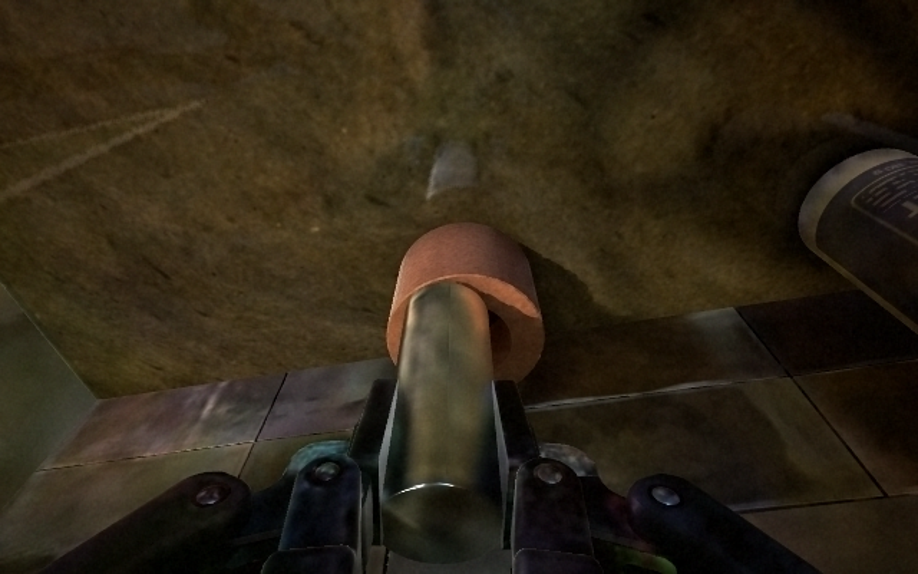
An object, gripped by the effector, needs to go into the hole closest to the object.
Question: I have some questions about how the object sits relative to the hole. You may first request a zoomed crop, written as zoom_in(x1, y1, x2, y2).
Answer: zoom_in(190, 114, 650, 574)
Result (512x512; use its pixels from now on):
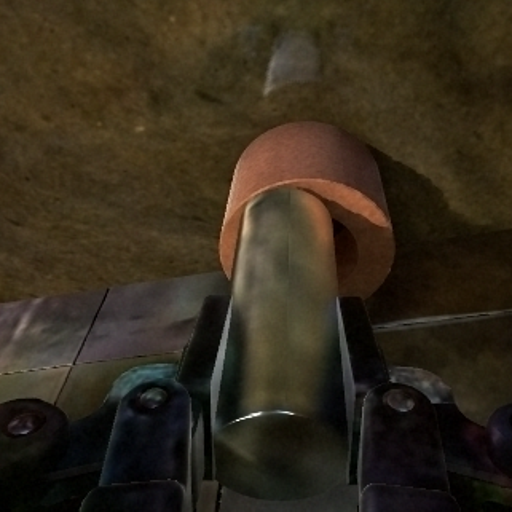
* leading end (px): (286, 226)
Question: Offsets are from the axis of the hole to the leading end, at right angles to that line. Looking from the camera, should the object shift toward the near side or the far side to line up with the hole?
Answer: Far side
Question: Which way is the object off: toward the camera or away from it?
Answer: Toward the camera, 13.1 mm.
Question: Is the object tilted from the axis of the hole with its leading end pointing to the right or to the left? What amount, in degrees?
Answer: 0 degrees
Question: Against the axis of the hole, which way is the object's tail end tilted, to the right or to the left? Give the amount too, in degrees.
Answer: 0 degrees
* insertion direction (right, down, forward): [0.01, -0.54, 0.84]
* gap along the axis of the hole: 2.0 mm
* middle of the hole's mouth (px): (307, 254)
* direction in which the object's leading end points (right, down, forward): [0.00, -0.53, 0.85]
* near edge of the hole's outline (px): (308, 212)
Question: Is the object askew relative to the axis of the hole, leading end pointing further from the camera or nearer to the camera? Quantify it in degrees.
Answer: 1 degree further
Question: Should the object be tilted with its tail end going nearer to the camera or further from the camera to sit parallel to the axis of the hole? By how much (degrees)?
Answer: 1 degree further
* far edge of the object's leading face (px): (285, 262)
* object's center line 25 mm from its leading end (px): (284, 278)
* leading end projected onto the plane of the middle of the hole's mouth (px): (286, 222)
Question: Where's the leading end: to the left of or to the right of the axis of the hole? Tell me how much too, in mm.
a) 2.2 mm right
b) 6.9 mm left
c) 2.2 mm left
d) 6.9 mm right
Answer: b
